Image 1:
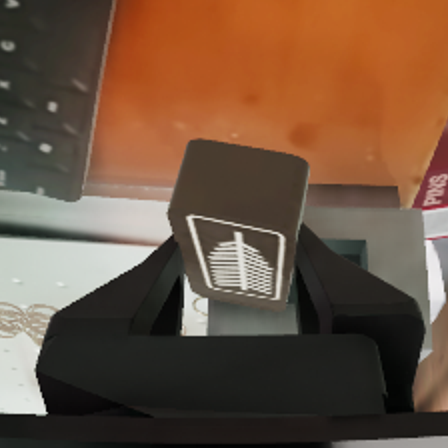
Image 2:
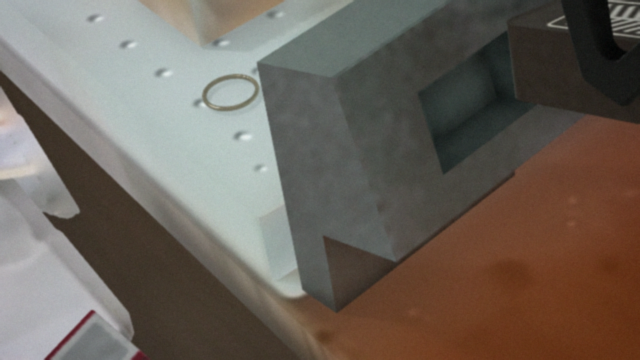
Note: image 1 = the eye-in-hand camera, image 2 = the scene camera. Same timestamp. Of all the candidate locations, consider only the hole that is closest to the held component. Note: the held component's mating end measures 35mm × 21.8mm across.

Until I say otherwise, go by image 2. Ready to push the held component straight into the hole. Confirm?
No. Roll the held component 10.9° counterclockwise, as seen from its tail end. Move the held component 18 mm down in the image and 20 mm toward the camera. Then slide it straight in.
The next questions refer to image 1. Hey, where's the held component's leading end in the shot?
x=244, y=277
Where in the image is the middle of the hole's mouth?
x=316, y=270
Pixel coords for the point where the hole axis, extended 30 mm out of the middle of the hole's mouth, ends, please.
x=323, y=239
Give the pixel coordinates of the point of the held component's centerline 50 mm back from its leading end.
x=238, y=220
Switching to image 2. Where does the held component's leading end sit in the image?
x=543, y=42
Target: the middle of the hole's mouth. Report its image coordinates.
x=479, y=99
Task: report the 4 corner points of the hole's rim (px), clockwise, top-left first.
x=417, y=92, x=514, y=24, x=536, y=105, x=443, y=175
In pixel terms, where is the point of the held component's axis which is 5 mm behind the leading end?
x=557, y=44
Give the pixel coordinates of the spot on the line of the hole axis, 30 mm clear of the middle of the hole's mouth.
x=561, y=115
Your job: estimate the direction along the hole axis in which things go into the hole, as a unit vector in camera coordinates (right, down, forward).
[-0.61, -0.19, 0.77]
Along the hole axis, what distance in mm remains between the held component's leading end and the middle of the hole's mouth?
2 mm
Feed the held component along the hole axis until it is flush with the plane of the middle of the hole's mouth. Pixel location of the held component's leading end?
x=539, y=42
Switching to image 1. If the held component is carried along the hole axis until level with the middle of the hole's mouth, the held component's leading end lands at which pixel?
x=245, y=278
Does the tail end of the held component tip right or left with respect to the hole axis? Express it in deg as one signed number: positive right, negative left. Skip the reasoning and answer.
-1.1
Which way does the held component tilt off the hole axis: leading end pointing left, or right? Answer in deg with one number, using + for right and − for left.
1.1
